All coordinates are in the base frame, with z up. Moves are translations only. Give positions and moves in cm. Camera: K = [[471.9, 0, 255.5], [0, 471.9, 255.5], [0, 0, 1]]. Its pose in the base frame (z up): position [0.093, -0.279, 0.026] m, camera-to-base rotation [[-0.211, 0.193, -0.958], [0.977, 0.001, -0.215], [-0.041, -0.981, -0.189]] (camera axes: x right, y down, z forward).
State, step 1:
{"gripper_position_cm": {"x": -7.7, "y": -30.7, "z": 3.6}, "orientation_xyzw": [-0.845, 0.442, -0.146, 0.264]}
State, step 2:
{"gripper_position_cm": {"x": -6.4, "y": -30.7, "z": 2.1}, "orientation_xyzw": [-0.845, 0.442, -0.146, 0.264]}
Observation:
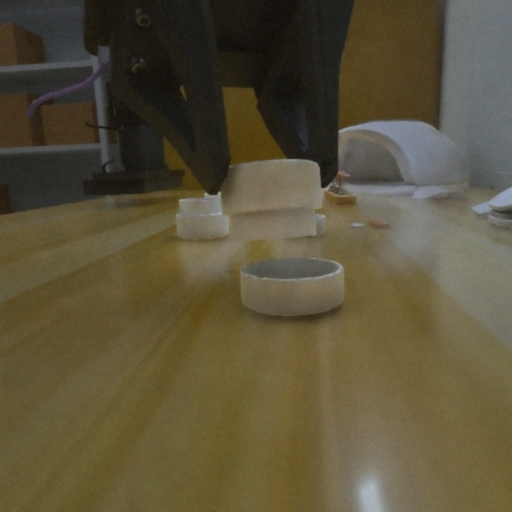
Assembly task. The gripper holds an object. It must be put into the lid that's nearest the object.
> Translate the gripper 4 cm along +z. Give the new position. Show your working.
Now at {"x": -6.4, "y": -30.7, "z": 2.1}
Move by {"x": 0.0, "y": 0.0, "z": 4.0}
x: -6.4 + 0.0 = -6.4
y: -30.7 + 0.0 = -30.7
z: 2.1 + 4.0 = 6.1
So: {"x": -6.4, "y": -30.7, "z": 6.1}
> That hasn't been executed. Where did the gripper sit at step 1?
{"x": -7.7, "y": -30.7, "z": 3.6}
